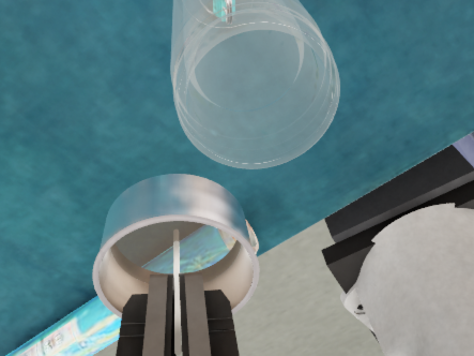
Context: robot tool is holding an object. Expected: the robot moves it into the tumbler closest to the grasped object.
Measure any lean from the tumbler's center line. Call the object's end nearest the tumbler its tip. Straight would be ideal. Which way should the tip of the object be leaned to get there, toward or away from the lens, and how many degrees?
Away from the lens, 2°
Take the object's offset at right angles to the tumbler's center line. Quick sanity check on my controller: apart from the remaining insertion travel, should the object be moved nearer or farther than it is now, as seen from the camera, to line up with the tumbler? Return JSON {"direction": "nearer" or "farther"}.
{"direction": "nearer"}
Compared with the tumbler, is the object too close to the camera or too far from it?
Too far
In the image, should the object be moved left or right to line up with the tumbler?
Right
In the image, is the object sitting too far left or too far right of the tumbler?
Left
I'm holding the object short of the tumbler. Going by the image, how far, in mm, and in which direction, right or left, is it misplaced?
34.8 mm, left
